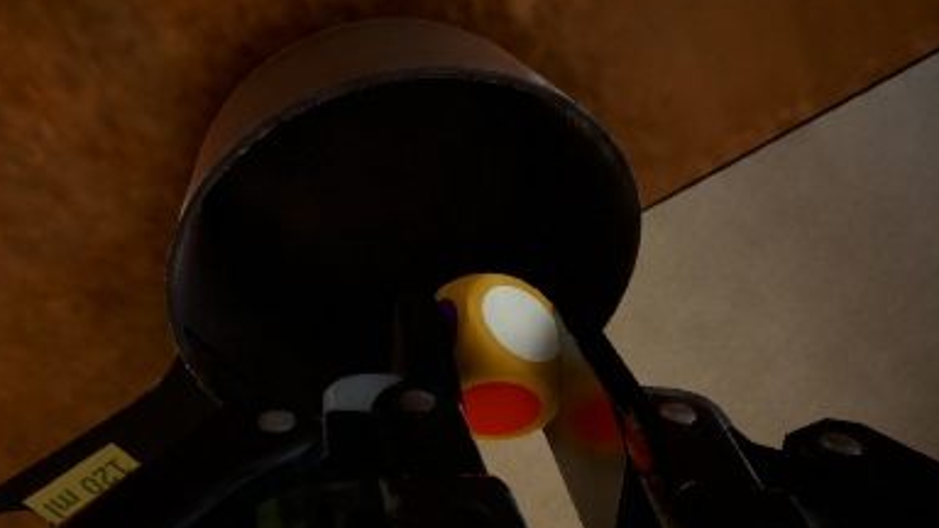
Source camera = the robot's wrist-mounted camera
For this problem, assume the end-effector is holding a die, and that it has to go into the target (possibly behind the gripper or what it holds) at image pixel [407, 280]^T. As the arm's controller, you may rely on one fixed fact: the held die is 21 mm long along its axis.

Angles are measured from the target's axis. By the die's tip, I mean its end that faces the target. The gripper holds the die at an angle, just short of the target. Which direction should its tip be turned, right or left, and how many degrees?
Left, 11 degrees
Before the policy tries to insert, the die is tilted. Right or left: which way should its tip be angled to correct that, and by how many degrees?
Left, 11 degrees
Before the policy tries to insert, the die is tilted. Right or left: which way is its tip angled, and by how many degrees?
Right, 11 degrees
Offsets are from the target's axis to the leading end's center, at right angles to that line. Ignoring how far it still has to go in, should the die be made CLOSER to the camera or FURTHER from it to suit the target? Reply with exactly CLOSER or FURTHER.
CLOSER
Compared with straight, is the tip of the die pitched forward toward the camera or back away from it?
The tip is pitched forward toward the camera.
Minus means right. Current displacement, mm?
-11.2 mm
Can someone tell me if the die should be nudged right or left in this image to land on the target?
It should be nudged left.
